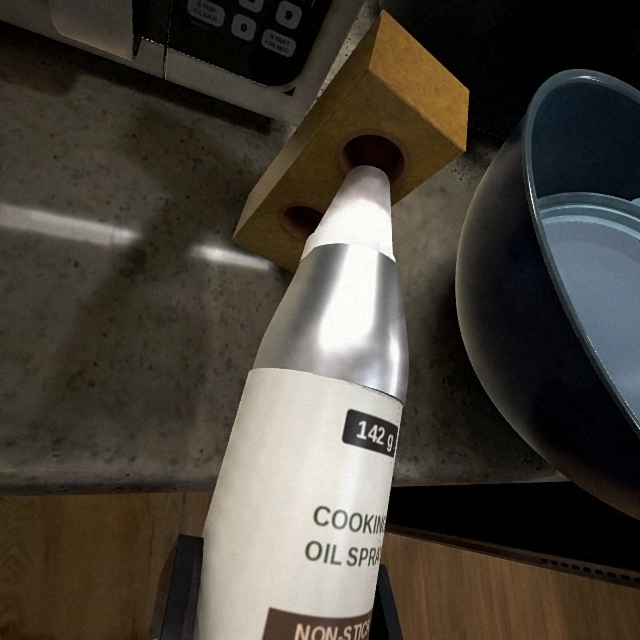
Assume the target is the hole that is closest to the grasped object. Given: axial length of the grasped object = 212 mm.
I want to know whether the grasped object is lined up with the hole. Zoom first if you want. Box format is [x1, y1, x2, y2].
[290, 80, 540, 330]
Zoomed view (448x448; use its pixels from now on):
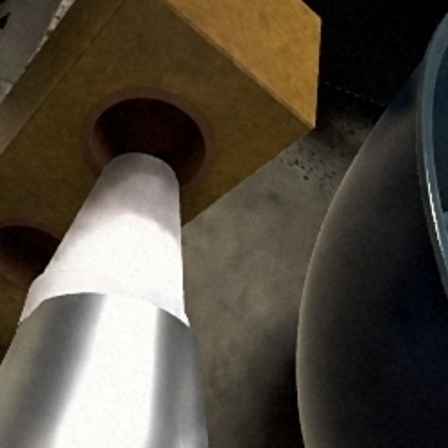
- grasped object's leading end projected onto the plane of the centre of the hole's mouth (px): [145, 154]
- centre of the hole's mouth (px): [147, 148]
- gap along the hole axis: 6.3 mm
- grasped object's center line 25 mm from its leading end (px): [122, 262]
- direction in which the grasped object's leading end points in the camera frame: [0.22, -0.92, 0.34]

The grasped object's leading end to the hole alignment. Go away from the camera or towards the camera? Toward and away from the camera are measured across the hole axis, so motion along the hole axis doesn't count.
towards
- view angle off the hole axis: 41°
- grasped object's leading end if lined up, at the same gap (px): [143, 167]
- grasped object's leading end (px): [141, 173]

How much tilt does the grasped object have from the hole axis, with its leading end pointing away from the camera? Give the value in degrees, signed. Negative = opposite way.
-7

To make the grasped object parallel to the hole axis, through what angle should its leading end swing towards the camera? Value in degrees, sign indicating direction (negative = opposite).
-7
